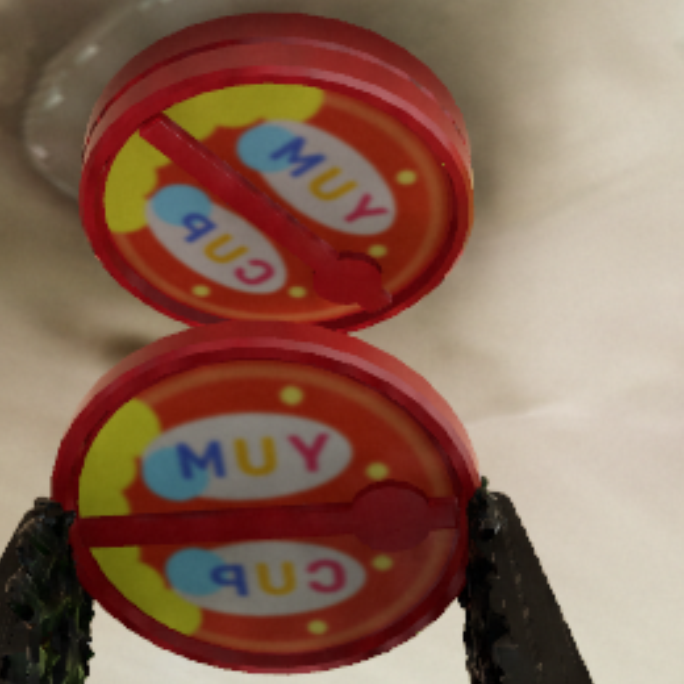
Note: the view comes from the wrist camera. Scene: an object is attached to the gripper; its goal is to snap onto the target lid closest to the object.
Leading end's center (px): [266, 503]
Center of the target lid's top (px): [274, 226]
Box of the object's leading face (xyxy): [57, 319, 482, 653]
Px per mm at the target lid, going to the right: 7.9
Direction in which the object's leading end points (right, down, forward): [0.09, -0.58, 0.81]
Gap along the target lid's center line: 34.9 mm
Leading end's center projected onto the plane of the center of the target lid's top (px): [276, 275]
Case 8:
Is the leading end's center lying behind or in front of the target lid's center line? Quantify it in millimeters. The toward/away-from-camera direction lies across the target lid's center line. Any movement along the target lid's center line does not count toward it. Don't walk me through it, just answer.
9.6 mm behind
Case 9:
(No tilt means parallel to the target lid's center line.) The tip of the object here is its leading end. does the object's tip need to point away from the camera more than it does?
no
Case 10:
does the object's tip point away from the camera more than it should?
yes
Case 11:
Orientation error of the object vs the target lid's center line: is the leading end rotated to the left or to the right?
Right
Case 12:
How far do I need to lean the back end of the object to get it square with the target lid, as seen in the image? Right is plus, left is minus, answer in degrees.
2°
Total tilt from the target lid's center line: 21°
